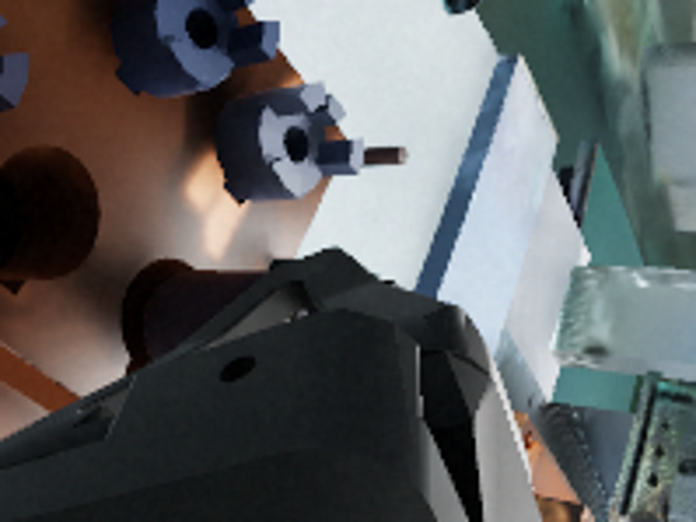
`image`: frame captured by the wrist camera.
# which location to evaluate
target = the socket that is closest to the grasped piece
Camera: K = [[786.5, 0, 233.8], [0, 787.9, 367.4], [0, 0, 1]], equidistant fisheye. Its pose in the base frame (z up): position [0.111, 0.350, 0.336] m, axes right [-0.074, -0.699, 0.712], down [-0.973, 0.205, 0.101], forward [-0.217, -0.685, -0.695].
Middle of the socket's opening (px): (165, 326)
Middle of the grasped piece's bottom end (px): (192, 329)
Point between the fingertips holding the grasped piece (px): (340, 323)
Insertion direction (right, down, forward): [-0.71, -0.10, 0.70]
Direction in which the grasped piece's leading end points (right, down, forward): [-0.59, -0.11, 0.80]
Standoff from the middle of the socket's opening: 6.7 mm
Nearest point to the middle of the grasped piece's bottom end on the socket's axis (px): (184, 328)
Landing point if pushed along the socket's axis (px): (174, 327)
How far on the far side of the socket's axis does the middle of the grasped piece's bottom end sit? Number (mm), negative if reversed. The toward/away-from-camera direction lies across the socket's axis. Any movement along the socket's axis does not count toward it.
2.8
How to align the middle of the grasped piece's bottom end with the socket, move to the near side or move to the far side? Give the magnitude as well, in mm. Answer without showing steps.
Near side, 2.8 mm
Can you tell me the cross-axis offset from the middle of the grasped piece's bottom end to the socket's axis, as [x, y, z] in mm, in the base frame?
[0.7, 2.7, 0.0]
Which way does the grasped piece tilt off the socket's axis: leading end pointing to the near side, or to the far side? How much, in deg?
Far side, 9°
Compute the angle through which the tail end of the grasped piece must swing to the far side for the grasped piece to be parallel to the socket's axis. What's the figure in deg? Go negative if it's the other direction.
9
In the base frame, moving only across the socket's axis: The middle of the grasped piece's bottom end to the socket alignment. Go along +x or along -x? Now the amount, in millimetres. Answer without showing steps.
+x, 0.7 mm
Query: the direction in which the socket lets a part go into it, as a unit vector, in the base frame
[0.00, 0.00, -1.00]
